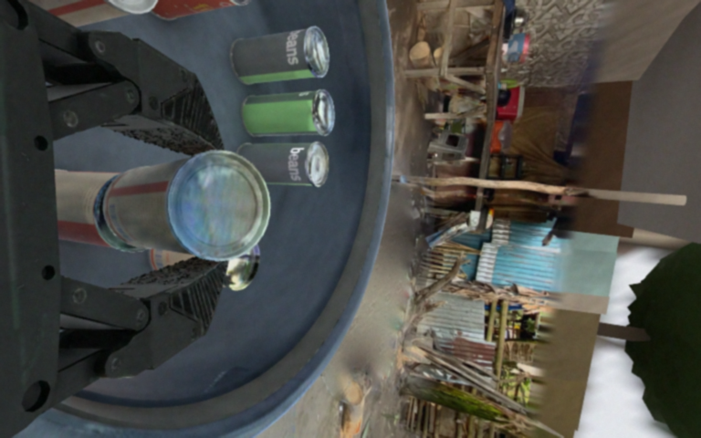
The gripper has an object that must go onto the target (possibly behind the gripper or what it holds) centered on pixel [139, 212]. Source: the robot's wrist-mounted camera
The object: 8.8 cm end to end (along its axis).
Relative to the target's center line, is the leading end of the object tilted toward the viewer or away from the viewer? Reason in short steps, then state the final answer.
If it were straight, the object would be seen about 37° from end-on
It's seen about 20° from end-on
Its rear end leans 37 - 20 = 17° toward the viewer, so its leading end points away from the viewer
=> Away

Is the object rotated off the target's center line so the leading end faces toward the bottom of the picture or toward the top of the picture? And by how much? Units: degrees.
Down, 2 degrees

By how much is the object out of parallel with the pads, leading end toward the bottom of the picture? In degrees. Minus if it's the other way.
0
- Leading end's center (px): (150, 207)
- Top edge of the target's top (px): (143, 171)
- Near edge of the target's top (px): (96, 208)
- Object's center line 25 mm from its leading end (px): (167, 207)
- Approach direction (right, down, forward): [-0.91, -0.07, 0.40]
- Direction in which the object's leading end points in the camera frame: [-0.76, -0.01, 0.65]
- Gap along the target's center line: 9.9 mm
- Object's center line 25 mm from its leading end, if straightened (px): (180, 210)
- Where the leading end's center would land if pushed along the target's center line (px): (140, 206)
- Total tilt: 18 degrees
